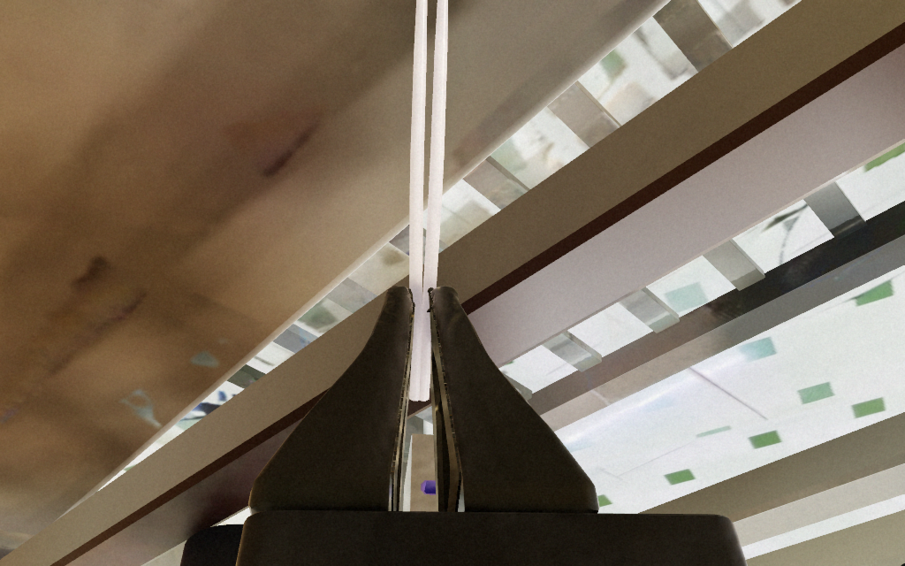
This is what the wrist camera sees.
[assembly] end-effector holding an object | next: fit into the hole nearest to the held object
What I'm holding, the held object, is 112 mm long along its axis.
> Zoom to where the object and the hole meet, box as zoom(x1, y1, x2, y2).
zoom(290, 290, 550, 550)
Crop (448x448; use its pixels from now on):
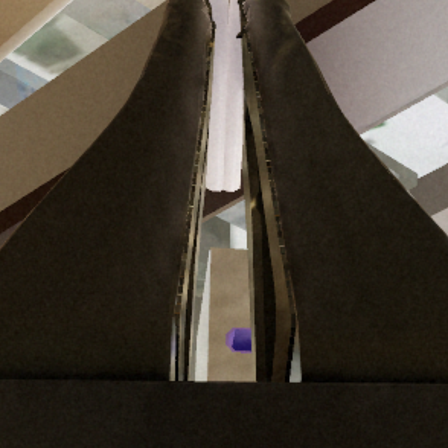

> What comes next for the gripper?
Swing the object's tail end 6.8 deg right and 26.7 deg closer to the camera, pivoting on its leading end. Shift the object 8.3 mm right and 1.5 mm farther from the camera. Then push it straight in.

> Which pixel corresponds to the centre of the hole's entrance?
x=249, y=340

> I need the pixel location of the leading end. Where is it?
x=222, y=186

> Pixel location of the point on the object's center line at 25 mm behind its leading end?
x=228, y=24

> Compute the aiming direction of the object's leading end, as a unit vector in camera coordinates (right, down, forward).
[-0.04, 0.93, 0.35]

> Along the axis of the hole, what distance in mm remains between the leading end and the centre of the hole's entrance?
47.6 mm

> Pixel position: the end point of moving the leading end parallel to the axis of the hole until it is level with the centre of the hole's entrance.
x=200, y=339
